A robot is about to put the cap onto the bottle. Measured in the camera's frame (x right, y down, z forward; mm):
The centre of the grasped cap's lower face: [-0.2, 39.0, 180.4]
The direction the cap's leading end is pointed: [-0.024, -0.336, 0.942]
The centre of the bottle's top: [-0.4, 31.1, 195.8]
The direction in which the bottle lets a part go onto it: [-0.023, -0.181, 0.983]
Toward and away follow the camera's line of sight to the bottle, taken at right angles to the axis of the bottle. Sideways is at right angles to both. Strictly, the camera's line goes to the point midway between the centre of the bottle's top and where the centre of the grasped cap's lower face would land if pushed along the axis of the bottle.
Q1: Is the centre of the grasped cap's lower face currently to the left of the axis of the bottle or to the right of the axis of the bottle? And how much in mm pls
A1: left, 0.4 mm

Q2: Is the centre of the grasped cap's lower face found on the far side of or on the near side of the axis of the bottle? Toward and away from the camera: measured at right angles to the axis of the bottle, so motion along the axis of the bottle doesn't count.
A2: far side

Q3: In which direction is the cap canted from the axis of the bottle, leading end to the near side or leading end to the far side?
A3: near side
